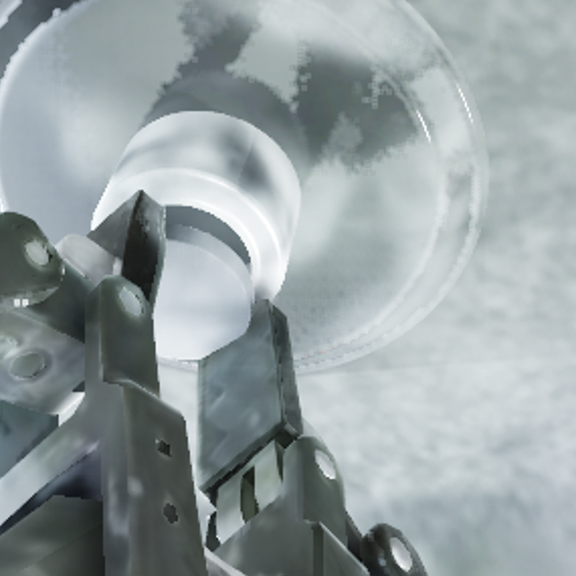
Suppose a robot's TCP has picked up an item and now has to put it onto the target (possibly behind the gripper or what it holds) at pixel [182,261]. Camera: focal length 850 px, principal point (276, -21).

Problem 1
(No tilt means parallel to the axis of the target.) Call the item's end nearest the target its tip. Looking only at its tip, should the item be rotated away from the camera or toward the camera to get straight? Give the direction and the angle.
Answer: Away from the camera, 3.1°
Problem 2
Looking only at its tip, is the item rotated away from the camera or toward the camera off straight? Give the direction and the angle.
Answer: Toward the camera, 3.1°
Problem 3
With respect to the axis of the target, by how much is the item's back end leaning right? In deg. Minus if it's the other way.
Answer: 1.5
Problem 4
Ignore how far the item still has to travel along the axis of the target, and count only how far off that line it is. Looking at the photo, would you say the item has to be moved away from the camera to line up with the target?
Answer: No
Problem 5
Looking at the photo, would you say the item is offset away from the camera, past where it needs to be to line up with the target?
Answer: Yes
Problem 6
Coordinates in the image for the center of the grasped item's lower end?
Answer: (177, 282)
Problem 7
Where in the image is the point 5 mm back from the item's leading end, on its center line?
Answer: (171, 300)
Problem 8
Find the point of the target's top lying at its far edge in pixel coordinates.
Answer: (163, 314)
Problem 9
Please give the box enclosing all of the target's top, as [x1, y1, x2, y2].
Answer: [111, 200, 255, 319]
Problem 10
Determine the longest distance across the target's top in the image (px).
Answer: 148 px
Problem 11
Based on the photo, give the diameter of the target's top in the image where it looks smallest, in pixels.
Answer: 114 px
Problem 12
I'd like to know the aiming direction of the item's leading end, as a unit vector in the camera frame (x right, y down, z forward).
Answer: [0.14, -0.43, 0.89]
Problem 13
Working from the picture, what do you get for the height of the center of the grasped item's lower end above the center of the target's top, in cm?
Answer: 0.2 cm
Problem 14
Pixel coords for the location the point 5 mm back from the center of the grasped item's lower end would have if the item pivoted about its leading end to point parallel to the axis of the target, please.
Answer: (171, 299)
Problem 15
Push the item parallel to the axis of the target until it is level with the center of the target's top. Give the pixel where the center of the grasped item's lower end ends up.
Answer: (179, 275)
